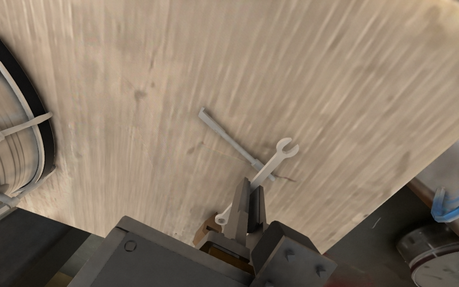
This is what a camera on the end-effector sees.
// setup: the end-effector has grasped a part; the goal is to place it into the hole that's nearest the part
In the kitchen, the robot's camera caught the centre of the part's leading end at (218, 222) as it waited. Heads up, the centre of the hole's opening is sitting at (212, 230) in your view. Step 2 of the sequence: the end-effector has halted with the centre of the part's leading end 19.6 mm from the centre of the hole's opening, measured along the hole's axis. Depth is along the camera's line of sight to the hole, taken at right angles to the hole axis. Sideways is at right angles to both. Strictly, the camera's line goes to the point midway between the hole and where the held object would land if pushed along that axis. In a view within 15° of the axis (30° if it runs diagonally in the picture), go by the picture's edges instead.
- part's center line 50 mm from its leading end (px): (241, 197)
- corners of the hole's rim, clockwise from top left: (207, 225), (218, 231), (218, 234), (206, 229)
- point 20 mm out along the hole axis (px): (220, 221)
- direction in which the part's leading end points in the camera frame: [-0.49, 0.72, 0.49]
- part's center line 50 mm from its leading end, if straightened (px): (241, 196)
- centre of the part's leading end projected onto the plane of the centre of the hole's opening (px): (211, 231)

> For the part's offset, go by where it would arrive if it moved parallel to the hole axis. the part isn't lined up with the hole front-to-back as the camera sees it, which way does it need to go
back, away from the camera

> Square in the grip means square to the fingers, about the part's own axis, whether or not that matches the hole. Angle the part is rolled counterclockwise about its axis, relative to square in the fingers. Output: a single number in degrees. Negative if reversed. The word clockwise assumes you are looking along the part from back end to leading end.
6

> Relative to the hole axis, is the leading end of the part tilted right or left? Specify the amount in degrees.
left, 1°

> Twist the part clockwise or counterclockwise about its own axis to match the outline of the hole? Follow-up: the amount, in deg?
clockwise, 6°
